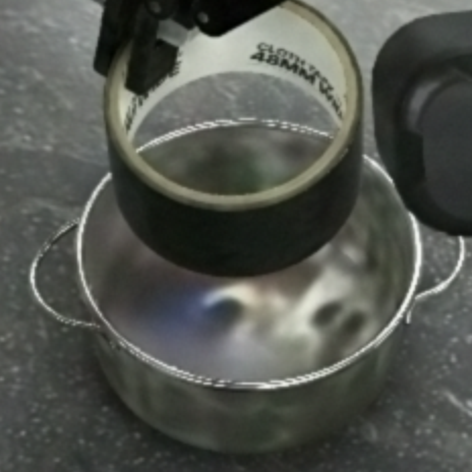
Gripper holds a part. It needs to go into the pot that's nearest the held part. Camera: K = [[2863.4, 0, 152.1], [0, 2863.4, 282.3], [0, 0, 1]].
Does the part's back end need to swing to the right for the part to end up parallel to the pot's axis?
Yes

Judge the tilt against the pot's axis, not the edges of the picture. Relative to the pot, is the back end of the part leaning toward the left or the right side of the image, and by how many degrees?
Toward the left side, 2.4 degrees

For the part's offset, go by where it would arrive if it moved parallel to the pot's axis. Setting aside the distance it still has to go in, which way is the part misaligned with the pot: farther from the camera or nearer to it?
Farther

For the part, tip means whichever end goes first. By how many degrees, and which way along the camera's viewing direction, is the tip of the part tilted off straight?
11.8° away from the camera

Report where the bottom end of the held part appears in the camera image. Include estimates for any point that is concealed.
(237, 166)

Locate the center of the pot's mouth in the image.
(248, 247)

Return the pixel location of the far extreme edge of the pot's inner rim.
(250, 123)

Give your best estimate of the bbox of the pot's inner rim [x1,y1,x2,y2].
[82, 123, 414, 381]

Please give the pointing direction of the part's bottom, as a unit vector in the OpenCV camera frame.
[0.06, 0.45, 0.89]

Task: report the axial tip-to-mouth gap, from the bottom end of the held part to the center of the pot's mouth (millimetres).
26 mm

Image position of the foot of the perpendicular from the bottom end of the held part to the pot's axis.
(249, 199)

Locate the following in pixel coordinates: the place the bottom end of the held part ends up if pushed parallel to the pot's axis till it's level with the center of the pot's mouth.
(236, 214)

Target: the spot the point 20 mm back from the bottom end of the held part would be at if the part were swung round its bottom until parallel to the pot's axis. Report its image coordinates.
(237, 128)
